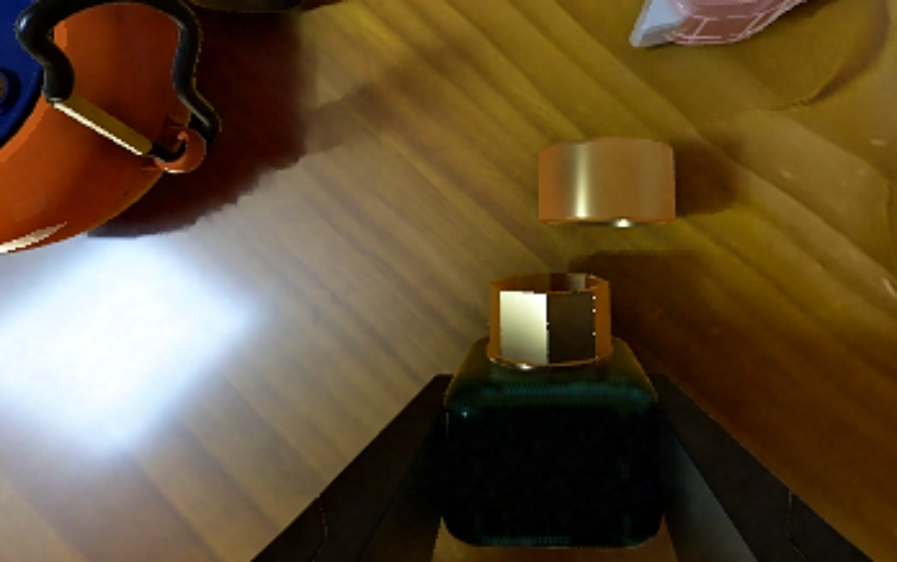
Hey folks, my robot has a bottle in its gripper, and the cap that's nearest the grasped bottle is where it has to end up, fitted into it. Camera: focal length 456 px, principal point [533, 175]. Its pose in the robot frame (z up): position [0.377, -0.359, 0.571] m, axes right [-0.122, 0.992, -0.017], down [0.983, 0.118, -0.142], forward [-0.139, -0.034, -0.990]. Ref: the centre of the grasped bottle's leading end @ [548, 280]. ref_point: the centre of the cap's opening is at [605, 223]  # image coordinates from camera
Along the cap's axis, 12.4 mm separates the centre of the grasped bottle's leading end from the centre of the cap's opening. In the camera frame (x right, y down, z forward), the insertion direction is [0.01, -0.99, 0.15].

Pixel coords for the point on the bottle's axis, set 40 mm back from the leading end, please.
[550, 477]
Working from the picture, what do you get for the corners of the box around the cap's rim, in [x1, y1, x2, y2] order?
[545, 220, 666, 226]
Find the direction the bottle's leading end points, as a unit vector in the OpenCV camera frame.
[-0.01, -1.00, 0.08]
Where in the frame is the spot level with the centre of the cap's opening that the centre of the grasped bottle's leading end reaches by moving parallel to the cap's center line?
[548, 221]
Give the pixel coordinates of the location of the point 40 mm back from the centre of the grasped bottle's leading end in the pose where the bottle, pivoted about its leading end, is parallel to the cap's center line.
[546, 484]
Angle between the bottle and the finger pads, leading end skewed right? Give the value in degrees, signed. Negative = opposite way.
1
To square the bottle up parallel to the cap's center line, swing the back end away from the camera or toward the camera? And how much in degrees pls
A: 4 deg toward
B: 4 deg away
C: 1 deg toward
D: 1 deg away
A
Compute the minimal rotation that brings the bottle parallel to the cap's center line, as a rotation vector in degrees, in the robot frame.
[0, -4, -1]
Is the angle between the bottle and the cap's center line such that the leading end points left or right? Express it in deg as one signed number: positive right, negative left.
-1
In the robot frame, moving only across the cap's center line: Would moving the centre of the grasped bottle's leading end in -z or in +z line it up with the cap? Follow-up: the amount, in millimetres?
Can't tell exactly from this view: probably between 19.0 mm -z and 2.0 mm -z. A closer look or another angle would help.
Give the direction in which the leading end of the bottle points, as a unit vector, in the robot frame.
[-0.99, -0.13, 0.06]
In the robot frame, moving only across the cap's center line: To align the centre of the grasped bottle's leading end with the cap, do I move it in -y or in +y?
+y
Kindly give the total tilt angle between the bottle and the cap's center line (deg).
4 deg
